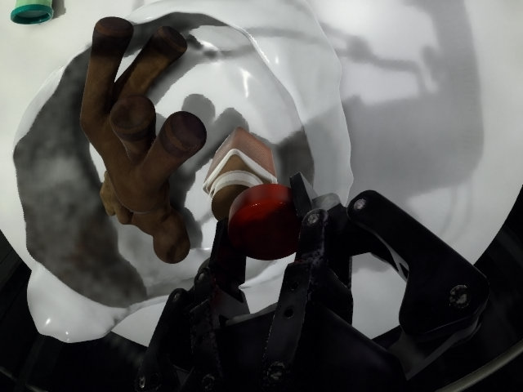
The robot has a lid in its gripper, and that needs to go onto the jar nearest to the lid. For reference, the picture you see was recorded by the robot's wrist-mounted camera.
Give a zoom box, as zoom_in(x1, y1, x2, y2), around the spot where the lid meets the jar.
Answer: zoom_in(160, 100, 340, 280)
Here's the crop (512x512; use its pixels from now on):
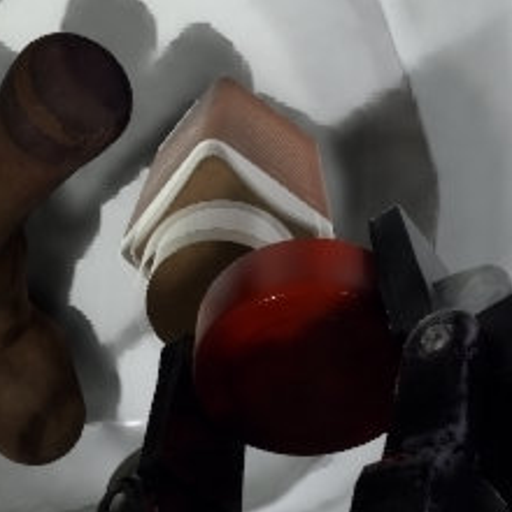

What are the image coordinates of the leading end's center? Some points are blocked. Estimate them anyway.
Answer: (307, 330)

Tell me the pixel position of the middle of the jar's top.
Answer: (218, 306)

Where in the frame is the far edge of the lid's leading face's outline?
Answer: (302, 408)

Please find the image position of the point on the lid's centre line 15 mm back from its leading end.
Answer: (311, 382)

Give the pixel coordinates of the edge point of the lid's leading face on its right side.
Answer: (417, 332)

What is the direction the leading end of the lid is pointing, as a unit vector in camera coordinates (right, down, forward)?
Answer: [-0.02, -0.57, 0.82]

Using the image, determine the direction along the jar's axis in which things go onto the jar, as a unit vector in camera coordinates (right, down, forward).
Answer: [-0.02, -0.49, 0.87]

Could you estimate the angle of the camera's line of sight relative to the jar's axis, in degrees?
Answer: 32.4°

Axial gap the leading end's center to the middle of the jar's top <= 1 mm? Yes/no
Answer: No

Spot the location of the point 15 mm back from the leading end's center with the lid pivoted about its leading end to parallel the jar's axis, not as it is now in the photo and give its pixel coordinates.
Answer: (311, 376)

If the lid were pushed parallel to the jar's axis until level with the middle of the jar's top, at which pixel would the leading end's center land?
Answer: (304, 293)

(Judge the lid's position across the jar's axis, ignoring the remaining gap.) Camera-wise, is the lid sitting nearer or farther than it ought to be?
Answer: nearer

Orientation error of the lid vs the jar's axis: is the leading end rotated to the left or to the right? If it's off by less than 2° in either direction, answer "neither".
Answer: neither

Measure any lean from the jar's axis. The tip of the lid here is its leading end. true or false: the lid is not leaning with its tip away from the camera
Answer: true
